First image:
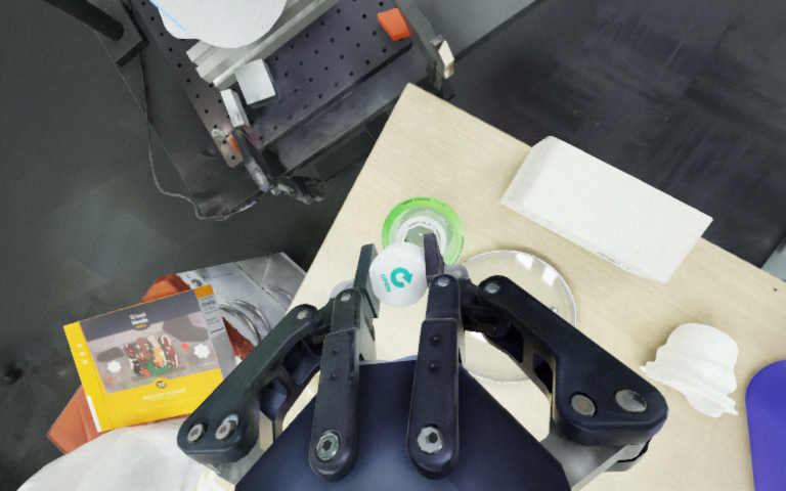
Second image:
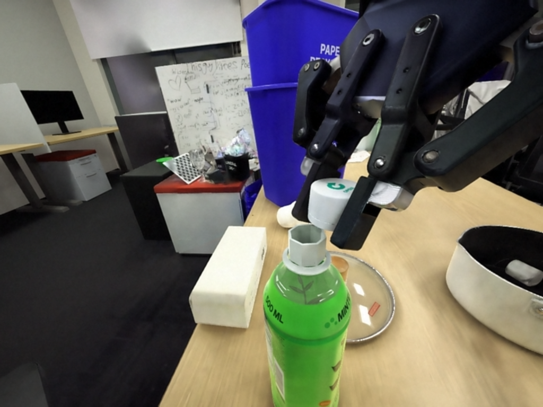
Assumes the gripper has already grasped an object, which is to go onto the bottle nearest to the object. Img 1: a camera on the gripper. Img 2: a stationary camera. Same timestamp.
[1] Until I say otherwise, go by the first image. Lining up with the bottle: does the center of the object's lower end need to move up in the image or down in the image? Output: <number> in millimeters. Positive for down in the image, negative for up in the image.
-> -12.7
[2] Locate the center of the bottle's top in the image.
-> (419, 243)
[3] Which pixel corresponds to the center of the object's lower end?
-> (403, 268)
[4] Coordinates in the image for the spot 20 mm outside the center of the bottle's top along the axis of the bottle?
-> (418, 246)
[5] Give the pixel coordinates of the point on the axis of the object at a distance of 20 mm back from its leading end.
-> (398, 277)
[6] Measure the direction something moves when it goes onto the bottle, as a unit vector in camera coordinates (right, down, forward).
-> [0.13, -0.08, 0.99]
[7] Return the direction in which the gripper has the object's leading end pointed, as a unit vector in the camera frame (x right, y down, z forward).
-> [0.15, -0.14, 0.98]
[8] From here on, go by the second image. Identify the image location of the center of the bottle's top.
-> (306, 233)
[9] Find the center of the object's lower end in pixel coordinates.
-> (333, 218)
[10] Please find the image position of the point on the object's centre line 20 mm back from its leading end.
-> (337, 187)
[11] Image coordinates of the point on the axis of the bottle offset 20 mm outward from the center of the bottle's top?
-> (307, 205)
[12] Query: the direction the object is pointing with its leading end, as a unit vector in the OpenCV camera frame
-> [0.00, 0.90, 0.45]
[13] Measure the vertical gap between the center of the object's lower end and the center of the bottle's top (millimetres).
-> 12.1 mm
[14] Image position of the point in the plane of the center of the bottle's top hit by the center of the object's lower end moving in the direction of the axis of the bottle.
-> (331, 235)
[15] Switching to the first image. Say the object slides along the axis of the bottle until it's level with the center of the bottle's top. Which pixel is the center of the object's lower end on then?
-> (405, 265)
